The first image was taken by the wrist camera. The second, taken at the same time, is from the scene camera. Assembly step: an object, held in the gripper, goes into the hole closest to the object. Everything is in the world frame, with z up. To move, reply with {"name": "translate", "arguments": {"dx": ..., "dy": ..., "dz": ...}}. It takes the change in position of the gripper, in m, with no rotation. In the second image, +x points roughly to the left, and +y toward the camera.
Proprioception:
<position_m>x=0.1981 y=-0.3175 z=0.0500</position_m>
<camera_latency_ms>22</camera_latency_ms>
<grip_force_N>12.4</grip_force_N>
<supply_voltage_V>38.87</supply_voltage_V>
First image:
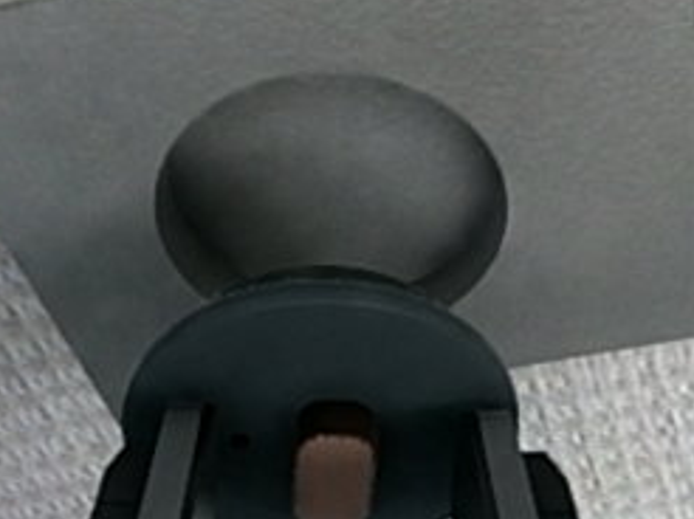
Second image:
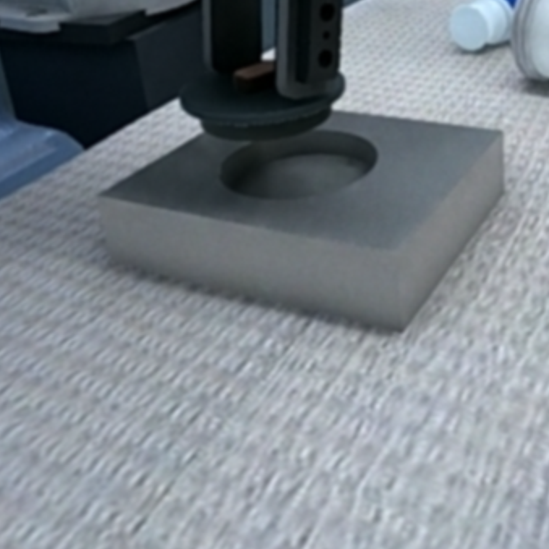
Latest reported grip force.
12.4 N

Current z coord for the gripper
0.0500 m
